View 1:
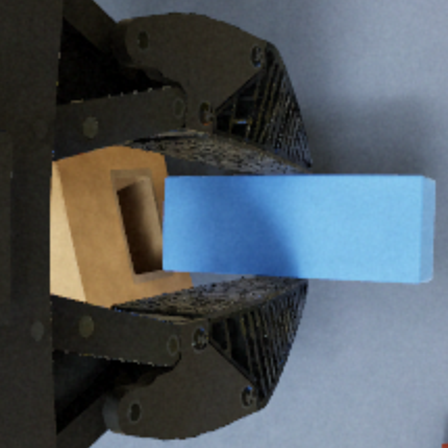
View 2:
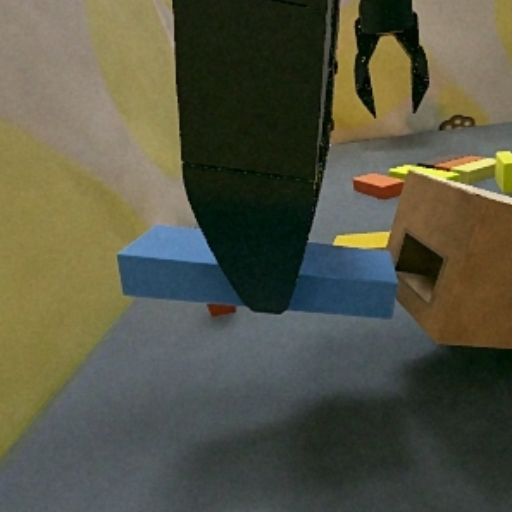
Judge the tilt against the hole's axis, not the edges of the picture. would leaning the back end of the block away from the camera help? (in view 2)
no
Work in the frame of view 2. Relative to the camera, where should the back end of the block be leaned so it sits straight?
Toward the camera
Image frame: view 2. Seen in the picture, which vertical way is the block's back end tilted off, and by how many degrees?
Down, 2°
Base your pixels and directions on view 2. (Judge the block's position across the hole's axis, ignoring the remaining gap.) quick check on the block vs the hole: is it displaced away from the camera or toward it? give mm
away from the camera, 5 mm
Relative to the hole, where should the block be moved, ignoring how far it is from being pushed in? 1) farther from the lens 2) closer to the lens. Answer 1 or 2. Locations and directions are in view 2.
2
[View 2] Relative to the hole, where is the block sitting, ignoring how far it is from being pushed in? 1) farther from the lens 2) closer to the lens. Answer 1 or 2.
1
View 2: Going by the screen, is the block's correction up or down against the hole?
The correction is up on the screen.
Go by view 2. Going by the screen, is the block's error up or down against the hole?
The error is down on the screen.
